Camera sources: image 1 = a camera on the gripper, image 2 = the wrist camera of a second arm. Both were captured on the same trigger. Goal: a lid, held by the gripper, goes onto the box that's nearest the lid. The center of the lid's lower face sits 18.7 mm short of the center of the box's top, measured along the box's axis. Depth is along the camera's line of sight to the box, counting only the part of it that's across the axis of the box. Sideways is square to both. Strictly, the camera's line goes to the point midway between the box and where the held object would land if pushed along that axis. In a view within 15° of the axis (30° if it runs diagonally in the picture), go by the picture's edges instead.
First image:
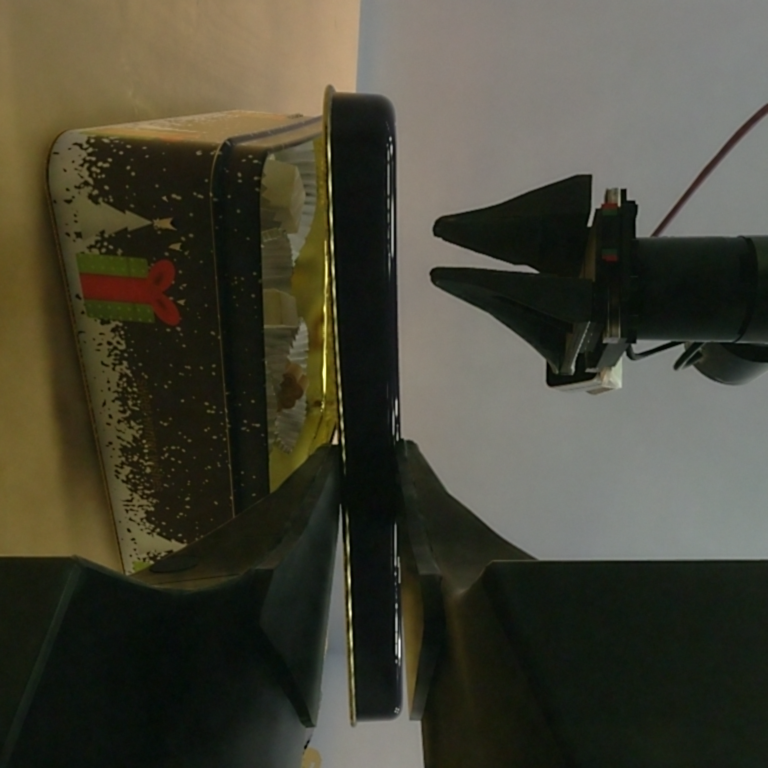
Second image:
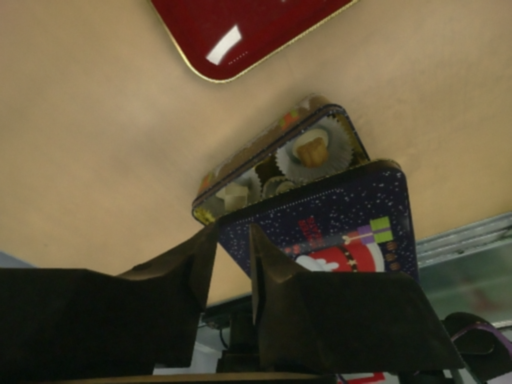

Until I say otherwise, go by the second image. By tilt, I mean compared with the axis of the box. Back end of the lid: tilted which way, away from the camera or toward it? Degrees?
Toward the camera, 5°

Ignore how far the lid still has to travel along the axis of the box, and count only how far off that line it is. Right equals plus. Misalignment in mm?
8.5 mm

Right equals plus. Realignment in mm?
-8.5 mm

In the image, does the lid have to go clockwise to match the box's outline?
No.

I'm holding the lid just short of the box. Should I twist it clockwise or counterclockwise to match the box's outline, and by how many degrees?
Counterclockwise, 11 degrees.

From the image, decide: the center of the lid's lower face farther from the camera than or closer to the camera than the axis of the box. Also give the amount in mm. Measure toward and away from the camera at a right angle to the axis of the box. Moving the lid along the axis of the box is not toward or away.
34.2 mm farther

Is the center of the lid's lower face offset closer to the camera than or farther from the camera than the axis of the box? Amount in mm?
34.2 mm farther

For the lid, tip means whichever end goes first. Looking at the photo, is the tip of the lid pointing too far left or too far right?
It's pointing too far right.

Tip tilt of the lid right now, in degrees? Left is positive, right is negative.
-6°
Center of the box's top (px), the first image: (318, 341)
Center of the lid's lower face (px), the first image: (349, 375)
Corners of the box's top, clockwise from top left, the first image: (254, 151), (351, 117), (342, 412), (273, 637)
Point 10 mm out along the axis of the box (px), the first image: (340, 343)
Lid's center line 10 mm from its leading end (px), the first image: (375, 374)
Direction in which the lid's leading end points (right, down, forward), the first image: [-1.00, 0.02, -0.01]
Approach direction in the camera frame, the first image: [-0.99, -0.09, 0.05]
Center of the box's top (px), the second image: (300, 220)
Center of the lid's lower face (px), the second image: (318, 251)
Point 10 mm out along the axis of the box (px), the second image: (302, 227)
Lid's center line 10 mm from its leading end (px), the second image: (319, 259)
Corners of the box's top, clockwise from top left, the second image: (184, 212), (343, 99), (403, 226), (278, 279)
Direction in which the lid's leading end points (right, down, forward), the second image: [0.09, -0.57, 0.82]
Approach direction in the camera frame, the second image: [-0.03, -0.60, 0.80]
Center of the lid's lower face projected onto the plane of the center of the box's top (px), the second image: (313, 237)
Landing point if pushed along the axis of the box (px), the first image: (301, 370)
